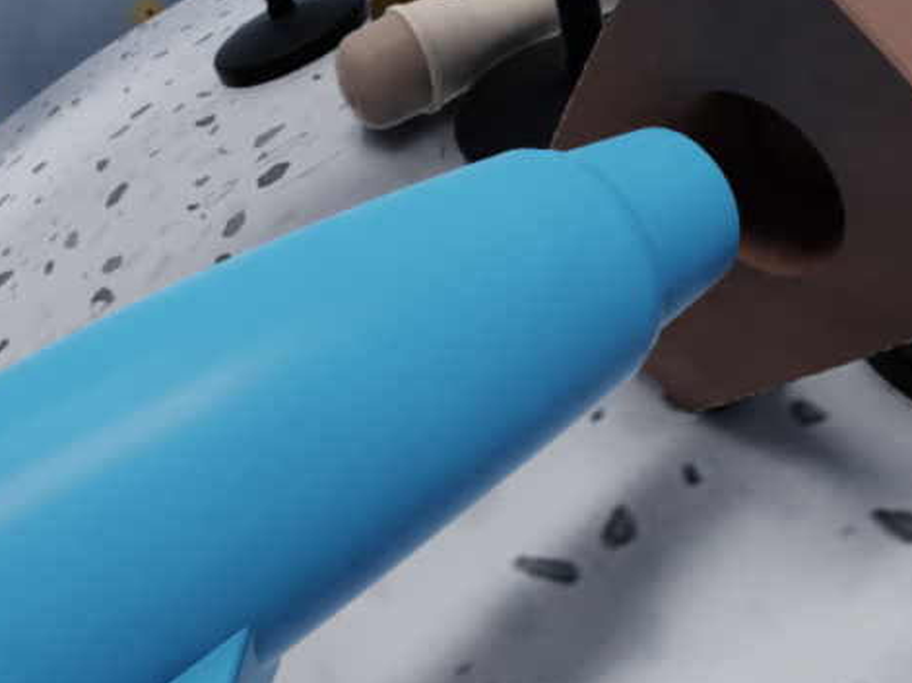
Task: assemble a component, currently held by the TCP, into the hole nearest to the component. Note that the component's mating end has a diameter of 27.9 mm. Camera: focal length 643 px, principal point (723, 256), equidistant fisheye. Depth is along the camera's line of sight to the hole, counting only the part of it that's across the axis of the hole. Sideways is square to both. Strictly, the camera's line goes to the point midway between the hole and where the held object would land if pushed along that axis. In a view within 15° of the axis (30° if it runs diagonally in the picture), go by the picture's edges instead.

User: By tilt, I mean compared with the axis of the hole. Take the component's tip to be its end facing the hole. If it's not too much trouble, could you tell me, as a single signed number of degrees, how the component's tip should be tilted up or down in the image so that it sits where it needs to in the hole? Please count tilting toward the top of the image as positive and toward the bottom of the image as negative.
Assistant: +8°
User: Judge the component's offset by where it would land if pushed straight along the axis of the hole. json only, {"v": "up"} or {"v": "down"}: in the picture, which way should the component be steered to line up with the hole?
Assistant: {"v": "down"}
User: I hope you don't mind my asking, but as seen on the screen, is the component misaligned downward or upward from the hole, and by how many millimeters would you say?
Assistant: Upward, 5.0 mm
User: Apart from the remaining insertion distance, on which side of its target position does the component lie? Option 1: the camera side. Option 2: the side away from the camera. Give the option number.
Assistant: 2
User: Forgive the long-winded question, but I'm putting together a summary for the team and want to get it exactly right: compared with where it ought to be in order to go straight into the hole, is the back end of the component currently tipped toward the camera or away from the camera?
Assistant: Toward
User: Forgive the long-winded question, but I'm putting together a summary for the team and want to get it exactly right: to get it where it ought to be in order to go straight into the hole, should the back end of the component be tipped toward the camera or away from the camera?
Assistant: Away
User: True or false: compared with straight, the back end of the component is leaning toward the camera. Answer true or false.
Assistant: true
